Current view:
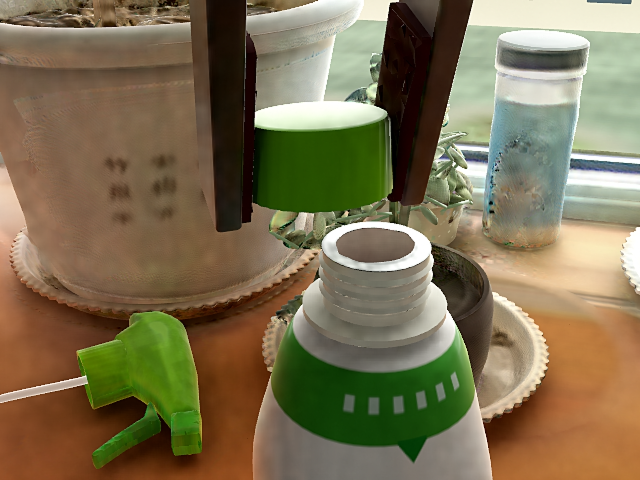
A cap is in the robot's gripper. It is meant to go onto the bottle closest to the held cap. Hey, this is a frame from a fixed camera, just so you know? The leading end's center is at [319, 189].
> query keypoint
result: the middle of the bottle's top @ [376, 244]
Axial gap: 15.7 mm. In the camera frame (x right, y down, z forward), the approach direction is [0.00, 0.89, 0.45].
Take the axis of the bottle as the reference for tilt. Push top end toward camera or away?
toward
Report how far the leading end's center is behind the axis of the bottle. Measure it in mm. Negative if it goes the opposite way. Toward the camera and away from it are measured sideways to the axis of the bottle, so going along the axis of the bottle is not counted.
-4.9
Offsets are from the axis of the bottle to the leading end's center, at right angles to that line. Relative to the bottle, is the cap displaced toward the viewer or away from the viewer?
Toward the viewer
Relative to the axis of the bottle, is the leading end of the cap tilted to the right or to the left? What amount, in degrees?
2.5° right
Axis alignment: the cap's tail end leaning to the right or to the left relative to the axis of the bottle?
Left
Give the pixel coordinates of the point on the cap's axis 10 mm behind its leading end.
[317, 144]
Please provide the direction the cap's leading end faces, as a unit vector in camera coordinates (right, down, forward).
[0.04, 0.94, 0.35]
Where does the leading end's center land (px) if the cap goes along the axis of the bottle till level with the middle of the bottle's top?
[319, 254]
